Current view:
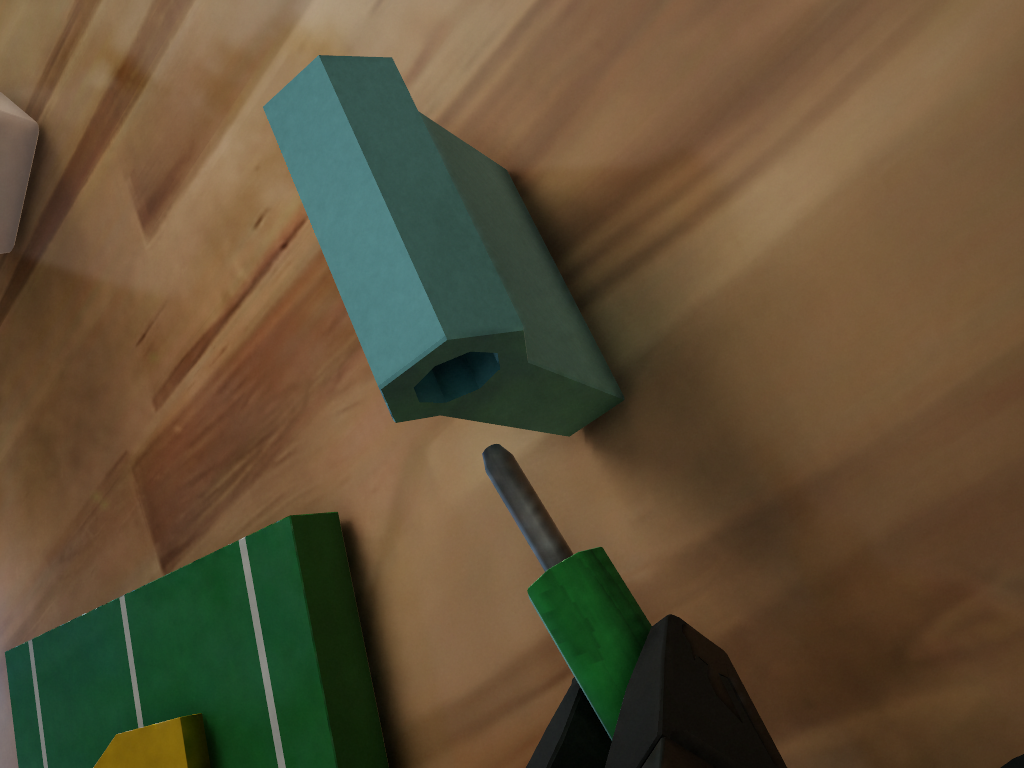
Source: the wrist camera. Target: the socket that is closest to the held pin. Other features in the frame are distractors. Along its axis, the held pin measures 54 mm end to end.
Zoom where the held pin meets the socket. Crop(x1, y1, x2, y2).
crop(240, 218, 790, 768)
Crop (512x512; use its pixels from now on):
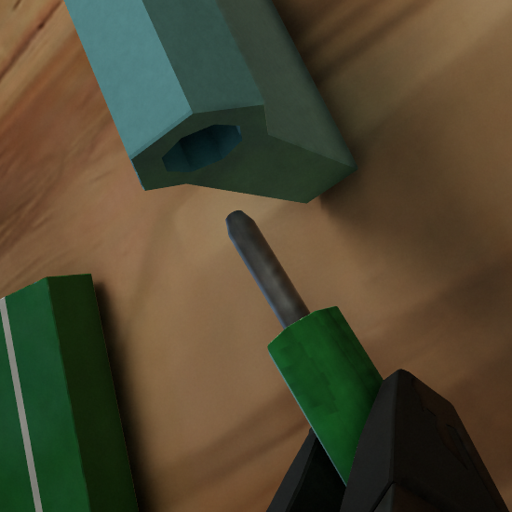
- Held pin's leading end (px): (232, 214)
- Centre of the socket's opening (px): (202, 148)
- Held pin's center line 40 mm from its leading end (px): (356, 419)
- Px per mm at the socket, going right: 6.0
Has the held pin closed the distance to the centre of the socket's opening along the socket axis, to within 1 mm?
No
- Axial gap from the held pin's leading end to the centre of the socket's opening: 9.0 mm
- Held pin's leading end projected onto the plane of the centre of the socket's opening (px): (213, 170)
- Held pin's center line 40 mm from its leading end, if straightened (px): (331, 433)
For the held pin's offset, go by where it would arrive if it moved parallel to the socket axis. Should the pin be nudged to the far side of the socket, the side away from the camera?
No
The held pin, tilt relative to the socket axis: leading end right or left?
Left
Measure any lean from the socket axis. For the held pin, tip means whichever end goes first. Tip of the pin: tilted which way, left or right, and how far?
6.4° to the left
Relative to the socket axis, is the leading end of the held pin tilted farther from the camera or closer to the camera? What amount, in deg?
Farther, 0.3°
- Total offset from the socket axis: 9.9 mm
